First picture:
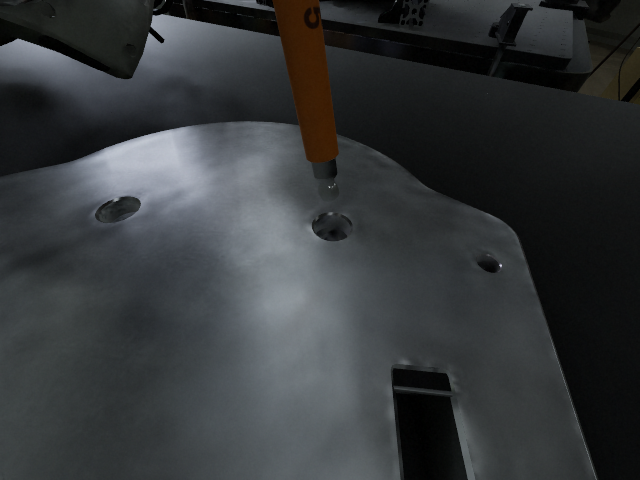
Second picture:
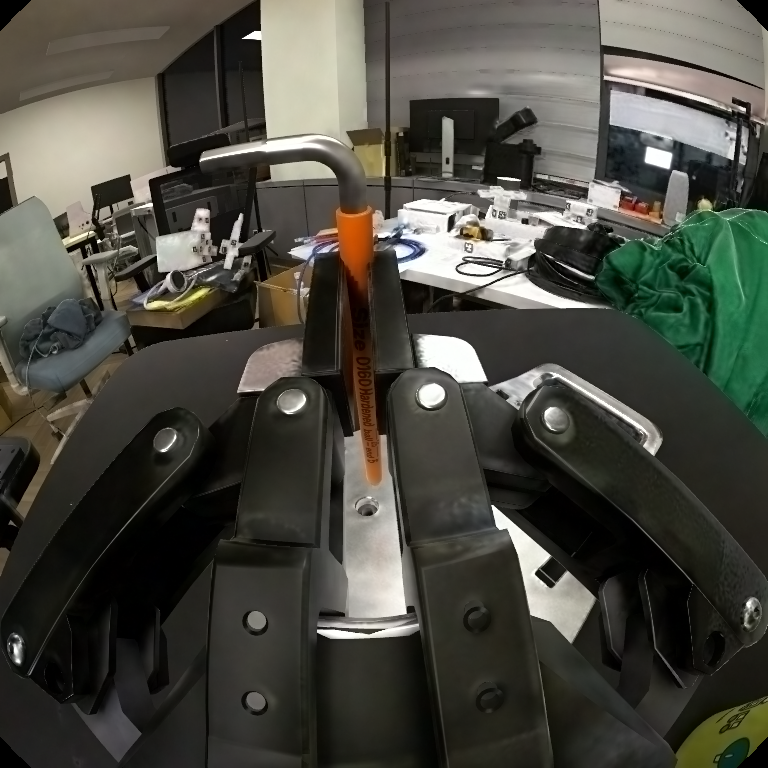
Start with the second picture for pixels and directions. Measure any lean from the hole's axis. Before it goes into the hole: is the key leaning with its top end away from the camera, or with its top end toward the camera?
toward
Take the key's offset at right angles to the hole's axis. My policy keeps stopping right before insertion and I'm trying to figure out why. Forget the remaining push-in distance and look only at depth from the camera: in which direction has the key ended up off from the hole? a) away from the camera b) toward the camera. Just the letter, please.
a
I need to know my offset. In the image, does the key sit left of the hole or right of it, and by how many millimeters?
Right of it, 5.5 mm
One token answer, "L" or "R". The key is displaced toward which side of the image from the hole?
R
